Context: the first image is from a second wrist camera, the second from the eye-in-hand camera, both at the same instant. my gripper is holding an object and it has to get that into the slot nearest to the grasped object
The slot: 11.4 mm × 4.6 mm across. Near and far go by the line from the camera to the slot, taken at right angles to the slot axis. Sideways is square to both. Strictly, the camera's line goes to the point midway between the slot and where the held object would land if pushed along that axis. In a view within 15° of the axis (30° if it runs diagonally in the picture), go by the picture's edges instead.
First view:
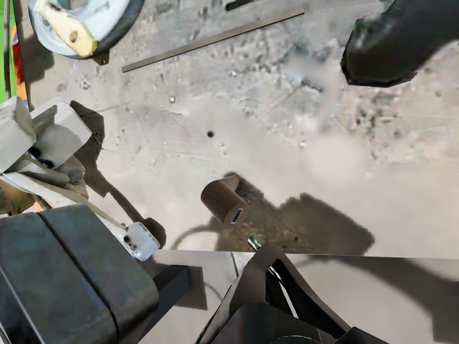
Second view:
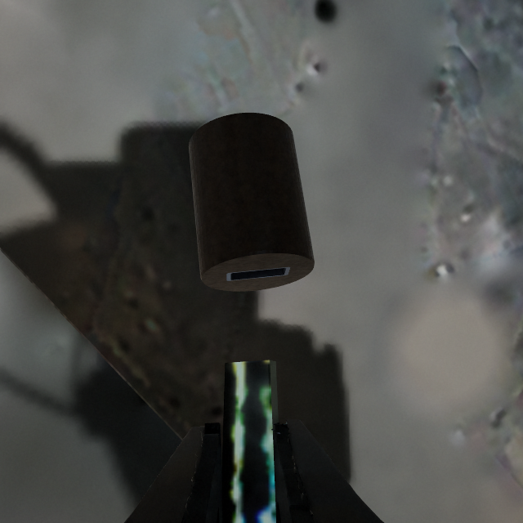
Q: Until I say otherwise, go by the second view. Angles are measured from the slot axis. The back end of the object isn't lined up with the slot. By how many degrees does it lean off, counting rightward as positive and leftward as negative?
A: -6°

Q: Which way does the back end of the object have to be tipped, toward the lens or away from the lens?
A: Toward the lens

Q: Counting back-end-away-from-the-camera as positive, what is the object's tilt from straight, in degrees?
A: 3 degrees

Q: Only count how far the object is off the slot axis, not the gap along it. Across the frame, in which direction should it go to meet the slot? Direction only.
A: right

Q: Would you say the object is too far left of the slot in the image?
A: Yes
